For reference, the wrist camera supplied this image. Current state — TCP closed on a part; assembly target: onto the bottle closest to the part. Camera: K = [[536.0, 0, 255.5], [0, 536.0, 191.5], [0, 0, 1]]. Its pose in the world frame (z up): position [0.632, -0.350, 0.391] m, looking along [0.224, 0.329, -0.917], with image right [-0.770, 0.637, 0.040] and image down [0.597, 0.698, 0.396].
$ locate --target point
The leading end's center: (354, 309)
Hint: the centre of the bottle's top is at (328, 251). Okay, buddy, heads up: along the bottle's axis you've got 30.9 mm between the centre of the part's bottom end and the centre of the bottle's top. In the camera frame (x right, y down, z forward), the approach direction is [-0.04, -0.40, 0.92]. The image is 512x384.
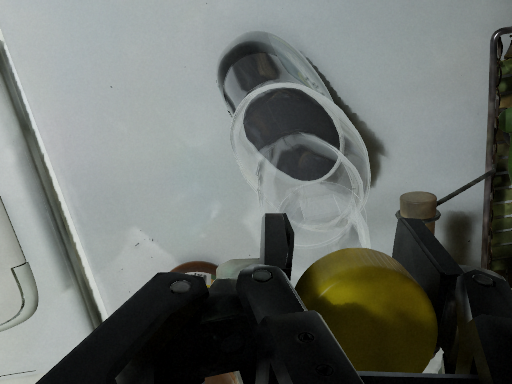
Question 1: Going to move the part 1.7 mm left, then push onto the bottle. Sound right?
Not yet. Tilt the part's back end 4.0 deg left and 12.6 deg away from the camera, pivoting on its leading end. Then make that move, and push it straight on.

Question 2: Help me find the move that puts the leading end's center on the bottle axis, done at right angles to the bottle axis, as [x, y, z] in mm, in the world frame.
[1.3, -1.4, 0.0]

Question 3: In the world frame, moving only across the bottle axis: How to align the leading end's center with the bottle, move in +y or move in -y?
-y

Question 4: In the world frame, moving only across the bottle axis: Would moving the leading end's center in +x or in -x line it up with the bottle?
+x

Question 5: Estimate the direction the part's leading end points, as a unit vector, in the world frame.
[0.14, 0.18, -0.97]

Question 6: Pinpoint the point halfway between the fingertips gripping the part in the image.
(339, 242)

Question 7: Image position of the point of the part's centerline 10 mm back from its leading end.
(362, 325)

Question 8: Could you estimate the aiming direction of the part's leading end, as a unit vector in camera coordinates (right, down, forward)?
[-0.03, -0.18, 0.98]

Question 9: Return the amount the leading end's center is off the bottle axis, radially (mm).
1.9
